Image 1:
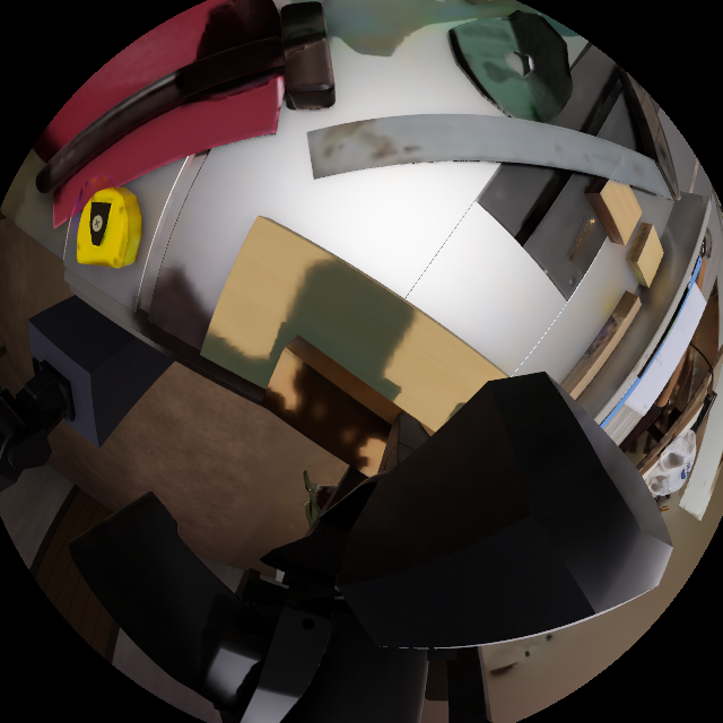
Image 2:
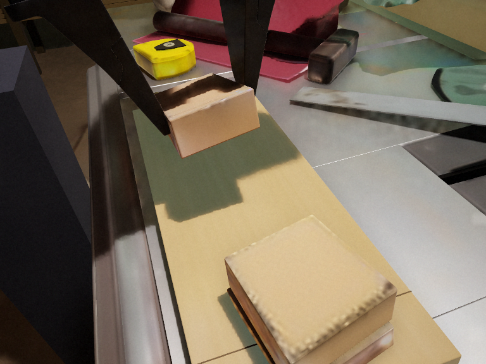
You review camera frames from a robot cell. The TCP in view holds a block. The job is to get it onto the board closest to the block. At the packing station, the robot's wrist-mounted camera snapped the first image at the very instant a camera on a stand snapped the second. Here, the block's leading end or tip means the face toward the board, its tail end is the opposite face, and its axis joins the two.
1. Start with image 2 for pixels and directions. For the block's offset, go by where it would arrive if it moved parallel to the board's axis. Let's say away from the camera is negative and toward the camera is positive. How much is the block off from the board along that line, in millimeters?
-21.0 mm
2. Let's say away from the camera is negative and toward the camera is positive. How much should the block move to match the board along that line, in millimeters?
+21.0 mm
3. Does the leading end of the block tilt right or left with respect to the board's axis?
right
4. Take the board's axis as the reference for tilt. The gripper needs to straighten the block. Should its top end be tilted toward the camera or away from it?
toward
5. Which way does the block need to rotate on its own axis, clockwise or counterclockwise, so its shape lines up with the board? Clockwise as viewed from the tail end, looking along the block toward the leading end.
clockwise
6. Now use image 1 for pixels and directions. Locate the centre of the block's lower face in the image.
[352, 409]
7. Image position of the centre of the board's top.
[389, 380]
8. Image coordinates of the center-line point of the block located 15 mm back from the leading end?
[343, 425]
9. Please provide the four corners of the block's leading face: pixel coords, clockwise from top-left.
[299, 333], [441, 430], [396, 469], [274, 387]
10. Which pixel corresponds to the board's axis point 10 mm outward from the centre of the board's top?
[392, 388]
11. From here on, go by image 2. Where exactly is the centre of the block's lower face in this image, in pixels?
[203, 123]
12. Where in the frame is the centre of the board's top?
[239, 188]
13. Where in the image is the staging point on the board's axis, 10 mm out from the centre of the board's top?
[238, 175]
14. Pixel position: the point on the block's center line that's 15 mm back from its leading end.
[194, 98]
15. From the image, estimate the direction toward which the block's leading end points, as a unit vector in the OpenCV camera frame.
[0.30, 0.86, 0.42]
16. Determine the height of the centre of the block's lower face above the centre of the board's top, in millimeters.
33.7 mm
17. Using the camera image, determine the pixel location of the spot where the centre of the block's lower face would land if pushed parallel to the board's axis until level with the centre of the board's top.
[210, 169]
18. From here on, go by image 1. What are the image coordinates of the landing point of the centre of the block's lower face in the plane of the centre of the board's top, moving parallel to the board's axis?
[350, 377]
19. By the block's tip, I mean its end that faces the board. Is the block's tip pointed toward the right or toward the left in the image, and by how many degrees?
Toward the right, 20°
